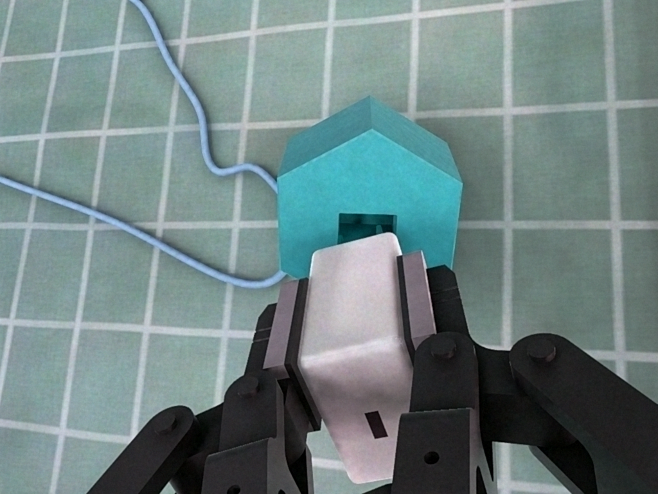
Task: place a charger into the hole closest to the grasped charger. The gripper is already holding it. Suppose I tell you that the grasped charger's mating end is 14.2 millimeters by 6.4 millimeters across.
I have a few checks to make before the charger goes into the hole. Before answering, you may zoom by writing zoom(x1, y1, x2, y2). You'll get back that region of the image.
zoom(250, 180, 420, 350)
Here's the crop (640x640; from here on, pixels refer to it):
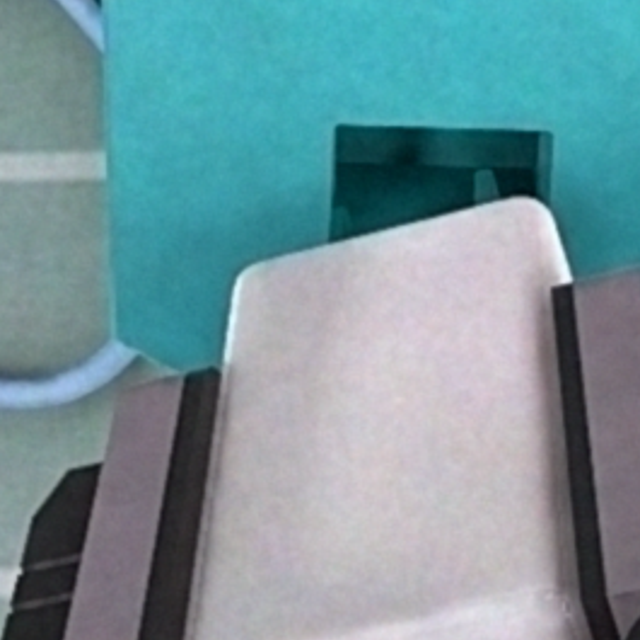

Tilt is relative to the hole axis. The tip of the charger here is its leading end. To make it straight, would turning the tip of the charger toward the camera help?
No

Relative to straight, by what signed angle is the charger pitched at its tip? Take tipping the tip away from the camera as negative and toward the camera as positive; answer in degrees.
+3°

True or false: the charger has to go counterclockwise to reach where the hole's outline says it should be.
False.

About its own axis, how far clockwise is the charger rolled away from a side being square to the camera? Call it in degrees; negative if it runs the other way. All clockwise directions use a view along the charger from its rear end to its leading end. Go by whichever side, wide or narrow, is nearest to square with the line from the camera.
-17

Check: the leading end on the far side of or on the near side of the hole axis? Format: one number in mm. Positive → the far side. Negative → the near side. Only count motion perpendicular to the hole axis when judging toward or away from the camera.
0

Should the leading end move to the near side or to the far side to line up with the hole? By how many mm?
0 mm

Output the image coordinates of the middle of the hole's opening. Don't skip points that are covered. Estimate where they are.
[440, 186]

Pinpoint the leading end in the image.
[420, 218]

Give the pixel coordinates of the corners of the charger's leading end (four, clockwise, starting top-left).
[328, 207], [490, 165], [511, 229], [351, 269]

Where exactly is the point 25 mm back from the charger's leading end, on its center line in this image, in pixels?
[417, 385]

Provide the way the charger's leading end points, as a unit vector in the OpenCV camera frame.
[0.05, -0.52, 0.86]

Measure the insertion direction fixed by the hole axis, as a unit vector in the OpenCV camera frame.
[0.04, -0.48, 0.88]

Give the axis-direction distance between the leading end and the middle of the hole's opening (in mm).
5 mm

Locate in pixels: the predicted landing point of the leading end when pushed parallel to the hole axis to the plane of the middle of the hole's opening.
[419, 190]
